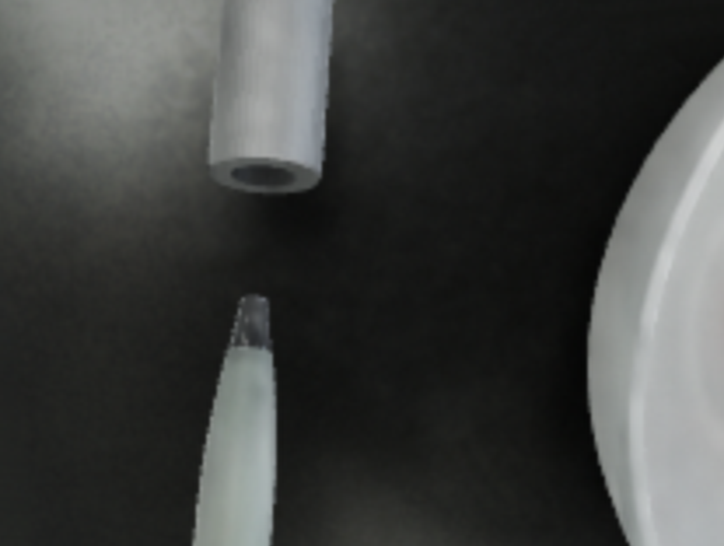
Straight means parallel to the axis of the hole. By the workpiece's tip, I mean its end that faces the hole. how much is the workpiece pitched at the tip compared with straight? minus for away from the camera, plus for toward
-6°

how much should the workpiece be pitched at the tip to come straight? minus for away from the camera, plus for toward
+6°

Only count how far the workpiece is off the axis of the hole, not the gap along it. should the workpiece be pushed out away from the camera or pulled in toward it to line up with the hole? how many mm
pushed out away from the camera, 5.7 mm

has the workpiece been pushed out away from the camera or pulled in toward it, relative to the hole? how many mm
pulled in toward the camera, 5.7 mm

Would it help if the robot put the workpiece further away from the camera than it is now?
Yes
